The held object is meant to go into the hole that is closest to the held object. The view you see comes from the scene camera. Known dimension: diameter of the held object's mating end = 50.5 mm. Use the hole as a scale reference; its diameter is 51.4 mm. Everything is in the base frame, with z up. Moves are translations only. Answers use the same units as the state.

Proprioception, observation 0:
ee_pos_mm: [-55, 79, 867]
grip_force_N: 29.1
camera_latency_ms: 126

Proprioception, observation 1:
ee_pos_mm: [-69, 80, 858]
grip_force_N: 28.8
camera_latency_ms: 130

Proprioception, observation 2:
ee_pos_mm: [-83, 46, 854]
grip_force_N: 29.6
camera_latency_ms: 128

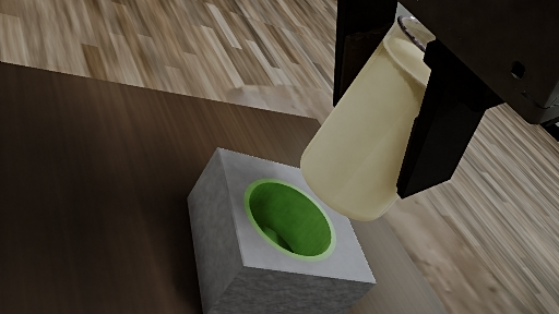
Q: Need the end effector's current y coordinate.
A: 46 mm
